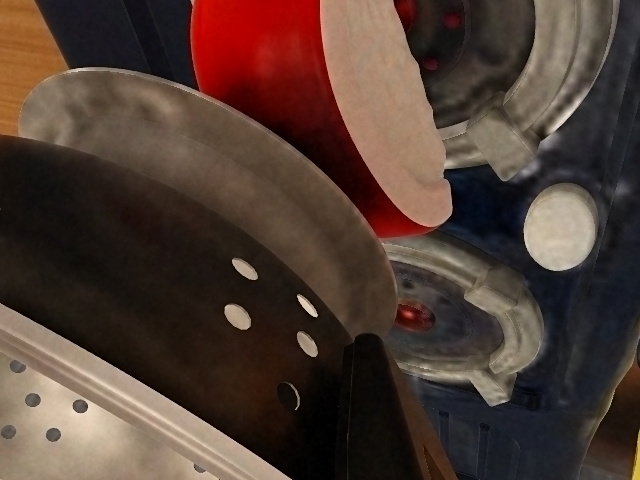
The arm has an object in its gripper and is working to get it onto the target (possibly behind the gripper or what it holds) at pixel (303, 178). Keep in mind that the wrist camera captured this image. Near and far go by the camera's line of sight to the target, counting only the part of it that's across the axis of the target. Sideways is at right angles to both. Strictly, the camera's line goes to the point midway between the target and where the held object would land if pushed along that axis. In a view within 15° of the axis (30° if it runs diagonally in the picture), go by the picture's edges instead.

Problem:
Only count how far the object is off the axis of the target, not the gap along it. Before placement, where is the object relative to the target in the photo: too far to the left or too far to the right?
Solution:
It's too far to the left.
